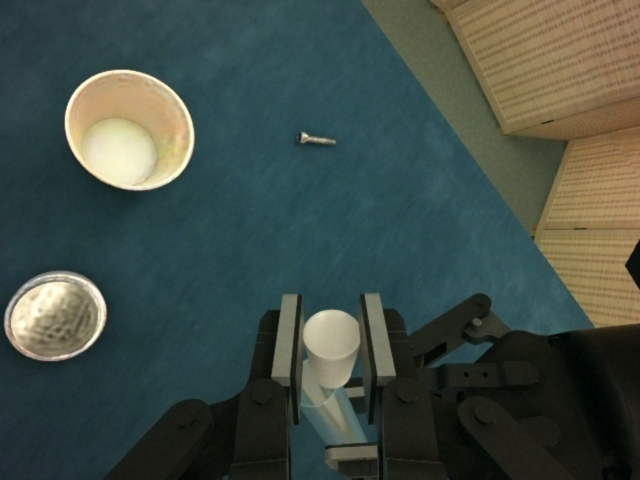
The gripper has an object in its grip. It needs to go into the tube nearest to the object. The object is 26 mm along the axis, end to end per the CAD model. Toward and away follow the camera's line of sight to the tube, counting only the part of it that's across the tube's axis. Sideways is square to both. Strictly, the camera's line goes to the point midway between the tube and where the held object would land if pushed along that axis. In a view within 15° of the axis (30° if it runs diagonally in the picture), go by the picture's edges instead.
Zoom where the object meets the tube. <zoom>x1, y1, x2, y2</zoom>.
<zoom>270, 290, 440, 460</zoom>
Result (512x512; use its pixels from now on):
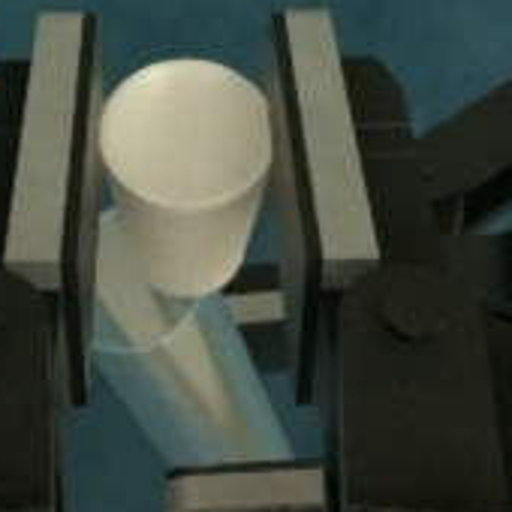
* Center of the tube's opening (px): (129, 274)
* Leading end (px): (185, 244)
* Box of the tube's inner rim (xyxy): [63, 209, 196, 343]
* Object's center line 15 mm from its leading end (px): (186, 181)
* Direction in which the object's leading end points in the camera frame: [0.01, 0.73, 0.68]
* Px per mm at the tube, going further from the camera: 6.9
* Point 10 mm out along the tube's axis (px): (112, 244)
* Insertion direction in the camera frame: [0.21, 0.64, 0.74]
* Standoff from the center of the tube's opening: 8.5 mm
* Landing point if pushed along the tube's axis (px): (197, 270)
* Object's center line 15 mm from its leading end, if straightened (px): (162, 195)
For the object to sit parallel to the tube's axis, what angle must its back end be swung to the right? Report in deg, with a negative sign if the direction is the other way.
-13
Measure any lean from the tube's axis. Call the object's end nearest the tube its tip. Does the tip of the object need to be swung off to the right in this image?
Yes.
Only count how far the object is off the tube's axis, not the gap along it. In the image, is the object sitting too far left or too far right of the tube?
Right
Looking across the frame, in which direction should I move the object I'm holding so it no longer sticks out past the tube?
To the left.
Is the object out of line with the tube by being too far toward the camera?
Yes
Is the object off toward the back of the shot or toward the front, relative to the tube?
Toward the front
